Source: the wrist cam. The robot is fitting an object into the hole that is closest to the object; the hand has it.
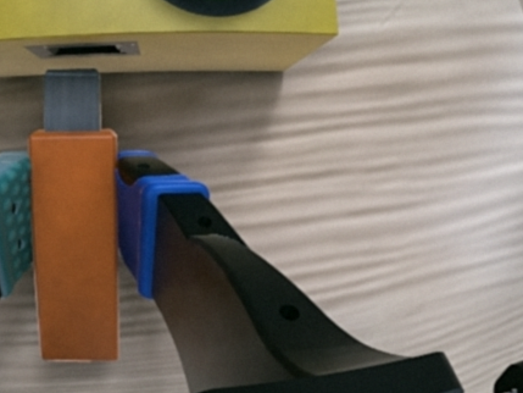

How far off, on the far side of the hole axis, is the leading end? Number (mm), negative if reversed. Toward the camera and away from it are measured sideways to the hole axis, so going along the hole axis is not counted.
3.7
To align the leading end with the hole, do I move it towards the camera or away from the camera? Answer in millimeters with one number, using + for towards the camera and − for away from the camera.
3.7
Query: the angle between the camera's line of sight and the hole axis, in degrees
78 degrees
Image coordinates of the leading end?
[72, 69]
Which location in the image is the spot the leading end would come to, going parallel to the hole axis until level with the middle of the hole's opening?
[72, 53]
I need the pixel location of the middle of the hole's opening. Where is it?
[84, 50]
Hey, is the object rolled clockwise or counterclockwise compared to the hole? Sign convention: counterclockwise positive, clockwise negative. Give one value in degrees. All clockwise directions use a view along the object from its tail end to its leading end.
-6
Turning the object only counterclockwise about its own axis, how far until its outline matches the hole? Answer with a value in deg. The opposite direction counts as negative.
6
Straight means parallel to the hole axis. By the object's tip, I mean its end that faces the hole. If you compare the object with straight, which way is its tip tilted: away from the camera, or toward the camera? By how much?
Toward the camera, 7 degrees
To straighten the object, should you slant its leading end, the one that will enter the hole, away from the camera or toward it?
away
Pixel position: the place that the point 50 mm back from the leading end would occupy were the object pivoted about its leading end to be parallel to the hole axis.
[75, 287]
